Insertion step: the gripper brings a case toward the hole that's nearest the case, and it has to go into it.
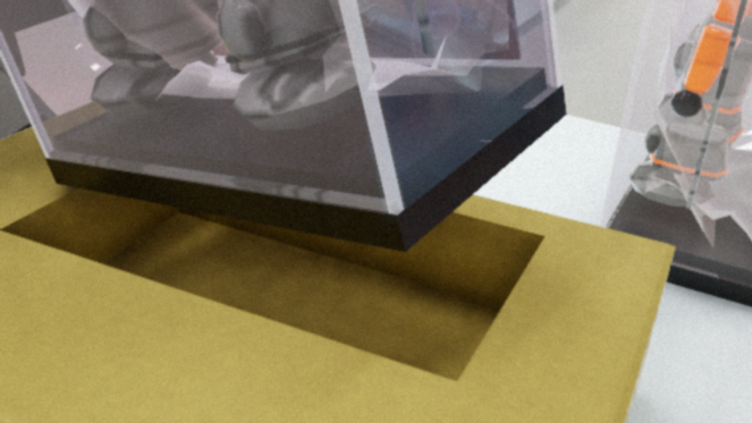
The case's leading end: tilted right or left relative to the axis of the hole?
right
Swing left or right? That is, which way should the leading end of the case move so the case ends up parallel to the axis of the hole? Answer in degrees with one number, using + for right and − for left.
-15
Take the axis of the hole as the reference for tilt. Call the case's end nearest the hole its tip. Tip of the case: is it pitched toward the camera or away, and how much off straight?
Toward, 4°
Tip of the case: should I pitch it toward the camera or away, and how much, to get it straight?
Away, 4°
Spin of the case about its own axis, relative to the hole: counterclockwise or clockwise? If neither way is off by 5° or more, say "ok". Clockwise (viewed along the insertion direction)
clockwise
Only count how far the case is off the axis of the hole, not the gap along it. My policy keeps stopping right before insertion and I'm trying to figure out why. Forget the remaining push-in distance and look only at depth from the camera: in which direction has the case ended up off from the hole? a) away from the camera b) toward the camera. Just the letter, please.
a
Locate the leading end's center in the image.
(294, 151)
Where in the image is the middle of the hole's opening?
(283, 233)
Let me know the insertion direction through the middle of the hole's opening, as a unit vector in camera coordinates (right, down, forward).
[-0.07, 0.86, 0.50]
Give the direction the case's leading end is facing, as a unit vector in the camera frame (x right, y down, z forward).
[0.19, 0.86, 0.47]
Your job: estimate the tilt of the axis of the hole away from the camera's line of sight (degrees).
60°
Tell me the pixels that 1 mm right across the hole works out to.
5.6
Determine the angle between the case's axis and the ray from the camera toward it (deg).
70°
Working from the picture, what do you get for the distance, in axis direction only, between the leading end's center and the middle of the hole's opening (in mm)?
13.7 mm
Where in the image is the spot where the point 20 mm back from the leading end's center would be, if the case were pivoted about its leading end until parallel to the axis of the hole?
(293, 41)
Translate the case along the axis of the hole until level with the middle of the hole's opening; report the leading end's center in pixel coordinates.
(295, 218)
